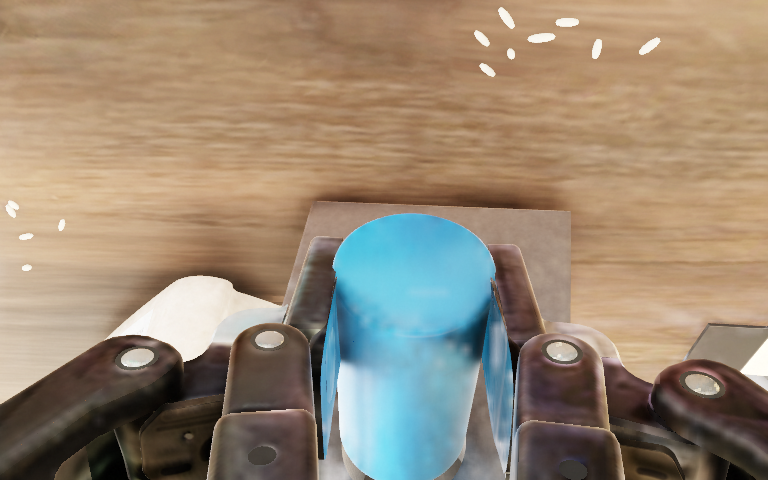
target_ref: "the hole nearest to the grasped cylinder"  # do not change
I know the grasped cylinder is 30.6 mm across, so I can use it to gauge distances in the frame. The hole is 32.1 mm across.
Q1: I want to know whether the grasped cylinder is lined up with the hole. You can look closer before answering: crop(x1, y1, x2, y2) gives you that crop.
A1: crop(230, 140, 570, 480)
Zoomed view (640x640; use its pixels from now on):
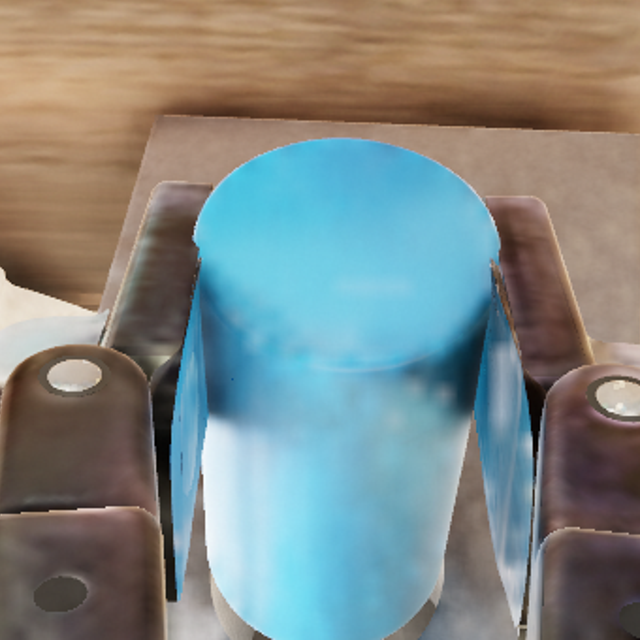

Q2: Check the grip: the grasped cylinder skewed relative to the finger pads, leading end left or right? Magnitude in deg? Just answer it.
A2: 0.7° left

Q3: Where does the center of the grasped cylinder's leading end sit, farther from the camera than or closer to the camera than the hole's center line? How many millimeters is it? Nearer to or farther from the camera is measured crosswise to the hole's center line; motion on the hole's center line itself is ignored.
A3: 2.1 mm closer

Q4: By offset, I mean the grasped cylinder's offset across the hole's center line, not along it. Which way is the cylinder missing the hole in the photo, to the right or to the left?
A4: It's missing it to the right.

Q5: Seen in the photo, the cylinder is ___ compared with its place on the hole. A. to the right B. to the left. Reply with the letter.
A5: A

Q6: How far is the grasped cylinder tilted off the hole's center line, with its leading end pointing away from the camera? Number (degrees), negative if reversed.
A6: -2.6

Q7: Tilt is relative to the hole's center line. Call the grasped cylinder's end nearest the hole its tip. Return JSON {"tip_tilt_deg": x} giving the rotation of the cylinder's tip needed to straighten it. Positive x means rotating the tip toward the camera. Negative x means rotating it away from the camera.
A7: {"tip_tilt_deg": -2.6}

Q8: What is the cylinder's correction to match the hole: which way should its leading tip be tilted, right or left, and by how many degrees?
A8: Right, 9.1 degrees
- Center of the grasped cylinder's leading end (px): [325, 541]
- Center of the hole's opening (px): [326, 566]
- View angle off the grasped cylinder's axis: 29.1°
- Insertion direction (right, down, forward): [0.12, 0.62, 0.77]
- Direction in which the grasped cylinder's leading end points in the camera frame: [-0.02, 0.69, 0.73]
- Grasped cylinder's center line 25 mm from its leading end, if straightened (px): [303, 449]
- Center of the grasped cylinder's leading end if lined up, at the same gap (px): [317, 528]
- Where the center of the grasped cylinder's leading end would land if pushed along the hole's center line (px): [334, 579]
